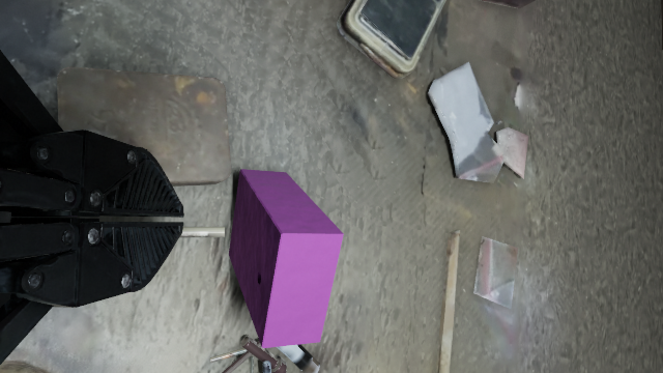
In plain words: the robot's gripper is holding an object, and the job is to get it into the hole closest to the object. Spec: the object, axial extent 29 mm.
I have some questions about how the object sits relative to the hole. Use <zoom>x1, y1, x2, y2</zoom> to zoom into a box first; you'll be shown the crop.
<zoom>110, 120, 290, 300</zoom>
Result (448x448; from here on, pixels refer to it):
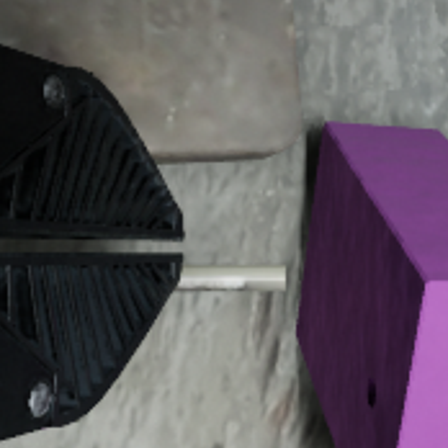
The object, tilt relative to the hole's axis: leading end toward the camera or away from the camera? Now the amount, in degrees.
Toward, 12°
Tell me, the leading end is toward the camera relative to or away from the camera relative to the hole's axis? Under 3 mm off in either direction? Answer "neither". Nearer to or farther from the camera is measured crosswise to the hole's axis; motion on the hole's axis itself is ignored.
neither
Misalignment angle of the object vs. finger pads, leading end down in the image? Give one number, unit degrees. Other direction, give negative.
0
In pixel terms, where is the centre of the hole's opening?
(371, 392)
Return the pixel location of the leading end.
(285, 278)
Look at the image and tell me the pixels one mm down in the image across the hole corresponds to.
5.4
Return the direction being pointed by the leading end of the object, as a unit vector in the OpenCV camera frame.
[0.97, 0.02, 0.24]
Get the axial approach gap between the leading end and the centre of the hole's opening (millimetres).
16.6 mm
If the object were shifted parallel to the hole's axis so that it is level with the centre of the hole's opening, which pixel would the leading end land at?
(372, 278)
